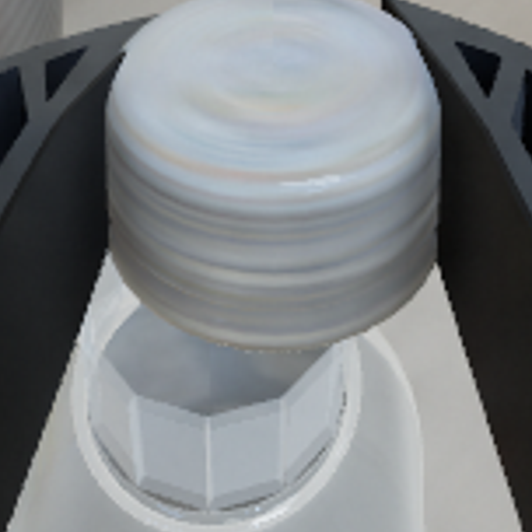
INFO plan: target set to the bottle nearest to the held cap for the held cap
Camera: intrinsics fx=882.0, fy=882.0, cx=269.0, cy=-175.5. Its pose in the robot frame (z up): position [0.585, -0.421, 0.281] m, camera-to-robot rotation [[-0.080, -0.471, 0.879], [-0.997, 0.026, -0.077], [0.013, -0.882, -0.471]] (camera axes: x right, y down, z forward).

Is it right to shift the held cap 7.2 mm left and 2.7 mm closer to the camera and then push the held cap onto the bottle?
Not yet. Swing the held cap's top 9 degrees closer to the camera, pivoting on its lower end. Then make that move, and guide it straight on.
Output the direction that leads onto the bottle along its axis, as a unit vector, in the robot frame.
[0.00, 0.00, -1.00]
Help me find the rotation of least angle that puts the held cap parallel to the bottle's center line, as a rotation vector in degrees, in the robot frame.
[0, -9, 0]
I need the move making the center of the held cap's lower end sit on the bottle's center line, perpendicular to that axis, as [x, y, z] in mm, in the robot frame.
[-2.3, 7.4, 0.0]
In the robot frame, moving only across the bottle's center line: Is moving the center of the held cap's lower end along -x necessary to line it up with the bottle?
Yes
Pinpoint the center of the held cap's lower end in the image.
(274, 207)
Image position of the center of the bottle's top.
(216, 279)
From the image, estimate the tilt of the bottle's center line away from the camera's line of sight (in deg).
35
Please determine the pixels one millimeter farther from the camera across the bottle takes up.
7.4
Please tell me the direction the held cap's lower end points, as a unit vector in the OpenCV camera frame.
[0.01, 0.94, 0.33]
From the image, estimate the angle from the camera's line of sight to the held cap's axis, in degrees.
47
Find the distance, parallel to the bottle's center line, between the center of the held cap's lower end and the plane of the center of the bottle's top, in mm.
9.8 mm
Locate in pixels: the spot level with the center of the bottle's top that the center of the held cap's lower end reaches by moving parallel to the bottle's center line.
(273, 258)
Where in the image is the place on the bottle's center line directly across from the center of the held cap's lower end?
(215, 227)
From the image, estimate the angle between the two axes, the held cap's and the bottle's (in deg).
9
